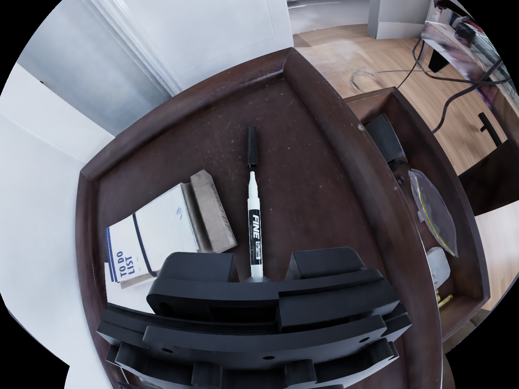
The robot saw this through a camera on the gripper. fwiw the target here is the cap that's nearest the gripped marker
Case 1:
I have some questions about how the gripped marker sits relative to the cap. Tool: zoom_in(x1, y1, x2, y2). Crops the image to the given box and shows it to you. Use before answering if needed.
zoom_in(210, 130, 310, 230)
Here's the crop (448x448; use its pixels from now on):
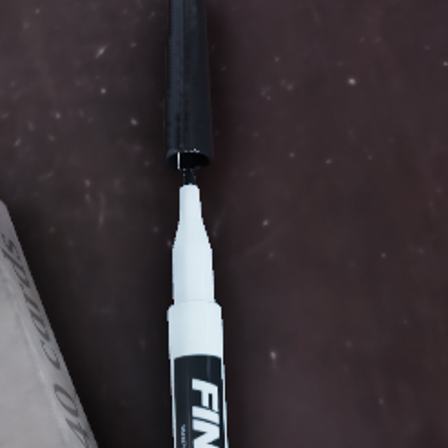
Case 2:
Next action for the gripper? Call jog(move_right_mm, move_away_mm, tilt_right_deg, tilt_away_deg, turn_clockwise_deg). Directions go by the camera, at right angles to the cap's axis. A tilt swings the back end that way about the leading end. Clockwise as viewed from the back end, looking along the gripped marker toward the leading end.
jog(-0.1, -1.9, -1, 4, 0)
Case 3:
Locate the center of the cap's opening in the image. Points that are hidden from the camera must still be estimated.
(188, 161)
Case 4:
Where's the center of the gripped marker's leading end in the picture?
(188, 167)
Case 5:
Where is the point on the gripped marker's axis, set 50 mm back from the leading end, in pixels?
(198, 387)
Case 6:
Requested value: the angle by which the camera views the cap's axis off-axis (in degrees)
65°
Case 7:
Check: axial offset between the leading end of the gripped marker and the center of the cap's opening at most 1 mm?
yes
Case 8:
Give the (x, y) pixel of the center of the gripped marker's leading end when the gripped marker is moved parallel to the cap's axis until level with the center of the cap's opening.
(188, 165)
